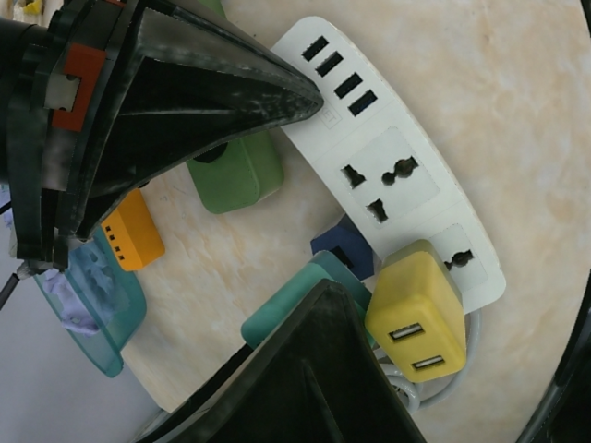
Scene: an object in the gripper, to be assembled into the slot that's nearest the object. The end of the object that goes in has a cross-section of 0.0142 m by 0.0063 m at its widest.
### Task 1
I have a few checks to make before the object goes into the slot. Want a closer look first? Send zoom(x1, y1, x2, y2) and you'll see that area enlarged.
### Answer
zoom(330, 220, 430, 320)
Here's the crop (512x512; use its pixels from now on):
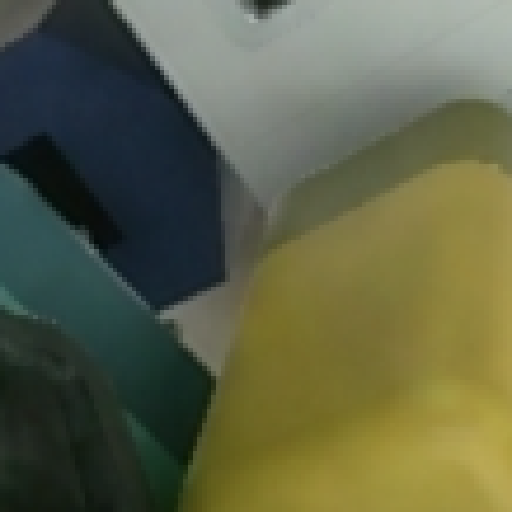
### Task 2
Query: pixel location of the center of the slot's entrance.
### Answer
(61, 199)
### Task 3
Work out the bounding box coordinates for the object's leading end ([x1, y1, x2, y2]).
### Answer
[52, 219, 188, 350]
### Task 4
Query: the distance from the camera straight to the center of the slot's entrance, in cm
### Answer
15.7 cm
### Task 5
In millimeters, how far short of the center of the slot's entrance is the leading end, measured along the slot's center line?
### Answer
13.8 mm
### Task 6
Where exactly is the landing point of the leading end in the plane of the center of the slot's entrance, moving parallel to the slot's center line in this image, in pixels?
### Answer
(152, 214)
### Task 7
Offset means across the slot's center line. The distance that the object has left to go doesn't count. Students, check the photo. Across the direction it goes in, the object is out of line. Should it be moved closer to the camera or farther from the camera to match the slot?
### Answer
Farther
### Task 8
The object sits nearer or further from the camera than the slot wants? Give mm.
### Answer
Nearer, 3.5 mm.
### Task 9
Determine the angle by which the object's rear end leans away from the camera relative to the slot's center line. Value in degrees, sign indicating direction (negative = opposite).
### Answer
-1
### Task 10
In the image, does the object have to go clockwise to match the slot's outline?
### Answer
Yes.
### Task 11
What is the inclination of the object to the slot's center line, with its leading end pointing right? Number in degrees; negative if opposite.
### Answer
5
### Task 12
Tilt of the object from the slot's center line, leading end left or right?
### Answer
right
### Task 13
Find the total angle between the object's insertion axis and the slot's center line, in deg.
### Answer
5°
